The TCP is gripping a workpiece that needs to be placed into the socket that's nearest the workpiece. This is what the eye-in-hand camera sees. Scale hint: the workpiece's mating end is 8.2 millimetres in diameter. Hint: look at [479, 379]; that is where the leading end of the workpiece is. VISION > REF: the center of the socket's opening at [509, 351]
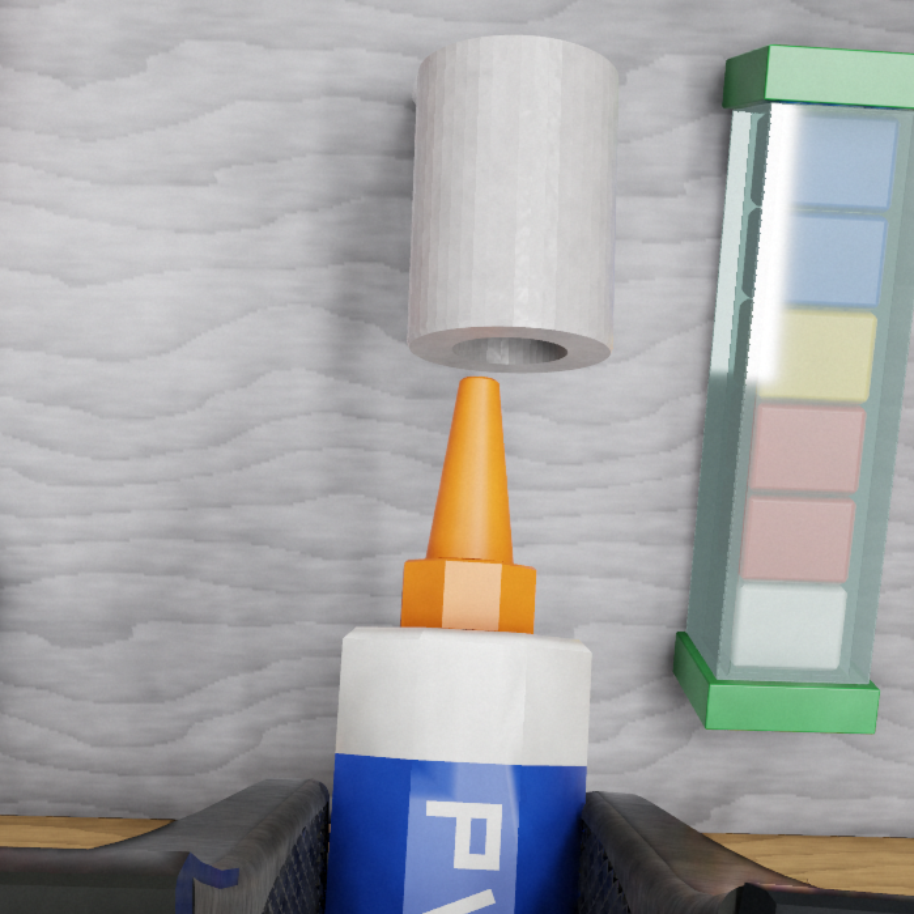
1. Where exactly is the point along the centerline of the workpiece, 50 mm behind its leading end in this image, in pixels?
[451, 882]
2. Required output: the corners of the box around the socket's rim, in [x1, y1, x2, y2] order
[451, 337, 567, 364]
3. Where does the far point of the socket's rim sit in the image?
[508, 364]
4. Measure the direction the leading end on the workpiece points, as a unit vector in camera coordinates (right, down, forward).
[0.05, -0.99, 0.13]
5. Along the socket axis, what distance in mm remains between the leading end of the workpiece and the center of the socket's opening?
3 mm
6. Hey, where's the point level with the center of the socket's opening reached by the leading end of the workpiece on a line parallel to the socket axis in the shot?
[480, 346]
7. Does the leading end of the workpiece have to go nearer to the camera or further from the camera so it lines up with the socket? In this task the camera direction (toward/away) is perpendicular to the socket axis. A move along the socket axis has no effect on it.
Further
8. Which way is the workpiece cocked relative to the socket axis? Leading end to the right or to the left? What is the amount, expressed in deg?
Right, 1.2°
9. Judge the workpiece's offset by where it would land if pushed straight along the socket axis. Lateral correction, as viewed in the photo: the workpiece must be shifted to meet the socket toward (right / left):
Right
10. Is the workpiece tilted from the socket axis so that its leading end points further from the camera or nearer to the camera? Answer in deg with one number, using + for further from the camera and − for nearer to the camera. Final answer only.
+0.7
